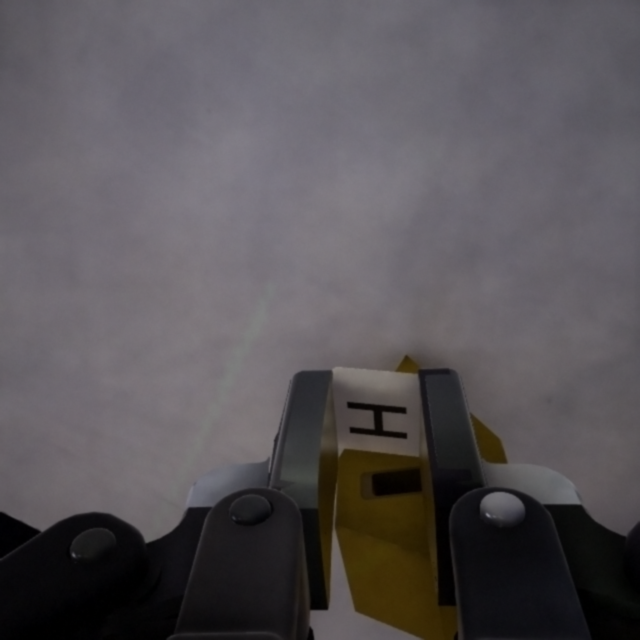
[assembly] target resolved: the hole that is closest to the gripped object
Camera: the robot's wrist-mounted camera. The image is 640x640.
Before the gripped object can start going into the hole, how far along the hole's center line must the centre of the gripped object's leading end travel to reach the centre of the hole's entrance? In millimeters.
12 mm
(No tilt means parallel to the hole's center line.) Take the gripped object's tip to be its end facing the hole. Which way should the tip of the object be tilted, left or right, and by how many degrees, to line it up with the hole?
Right, 5 degrees
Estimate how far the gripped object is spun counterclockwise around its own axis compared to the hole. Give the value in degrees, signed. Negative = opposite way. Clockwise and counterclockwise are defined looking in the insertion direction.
-11
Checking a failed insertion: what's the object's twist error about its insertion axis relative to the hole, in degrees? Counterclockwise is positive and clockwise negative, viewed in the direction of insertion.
-11°
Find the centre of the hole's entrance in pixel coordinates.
(421, 479)
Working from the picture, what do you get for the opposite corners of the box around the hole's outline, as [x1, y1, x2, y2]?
[371, 462, 475, 496]
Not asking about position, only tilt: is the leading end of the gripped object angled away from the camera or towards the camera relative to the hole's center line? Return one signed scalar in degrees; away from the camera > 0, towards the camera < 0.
+12
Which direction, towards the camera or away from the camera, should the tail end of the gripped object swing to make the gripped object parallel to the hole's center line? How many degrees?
Away, 12°
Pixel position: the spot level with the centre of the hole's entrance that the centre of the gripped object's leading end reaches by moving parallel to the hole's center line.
(390, 491)
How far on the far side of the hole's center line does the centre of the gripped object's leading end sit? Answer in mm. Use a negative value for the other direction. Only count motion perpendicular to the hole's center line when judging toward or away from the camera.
-2
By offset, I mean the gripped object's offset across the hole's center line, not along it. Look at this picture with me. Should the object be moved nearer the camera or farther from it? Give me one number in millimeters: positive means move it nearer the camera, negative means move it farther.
-2 mm
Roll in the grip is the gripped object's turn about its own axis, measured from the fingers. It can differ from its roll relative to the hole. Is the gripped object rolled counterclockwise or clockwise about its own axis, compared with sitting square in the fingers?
Clockwise
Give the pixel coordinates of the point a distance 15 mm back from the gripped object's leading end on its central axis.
(379, 392)
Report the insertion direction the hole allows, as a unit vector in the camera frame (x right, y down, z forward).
[0.19, 0.87, 0.45]
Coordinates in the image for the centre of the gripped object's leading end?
(382, 445)
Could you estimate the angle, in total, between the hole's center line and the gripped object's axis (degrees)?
13°
